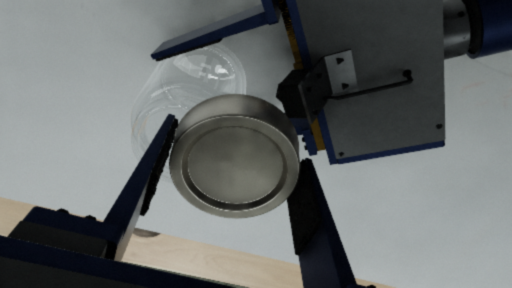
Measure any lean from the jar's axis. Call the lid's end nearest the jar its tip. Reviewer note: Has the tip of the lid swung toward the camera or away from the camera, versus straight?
The tip has swung 2° away from the camera.
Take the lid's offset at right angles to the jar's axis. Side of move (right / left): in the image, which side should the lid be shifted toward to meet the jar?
Left
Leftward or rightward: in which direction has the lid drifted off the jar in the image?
Rightward
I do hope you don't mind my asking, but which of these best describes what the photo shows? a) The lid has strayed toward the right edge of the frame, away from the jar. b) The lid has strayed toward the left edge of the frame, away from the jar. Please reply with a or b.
a
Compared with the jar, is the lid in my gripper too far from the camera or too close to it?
It's too close to the camera.
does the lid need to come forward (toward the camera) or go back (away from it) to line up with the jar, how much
back, 10 mm
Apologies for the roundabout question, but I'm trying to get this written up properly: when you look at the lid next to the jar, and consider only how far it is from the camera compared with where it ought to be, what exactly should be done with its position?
Move it farther from the camera
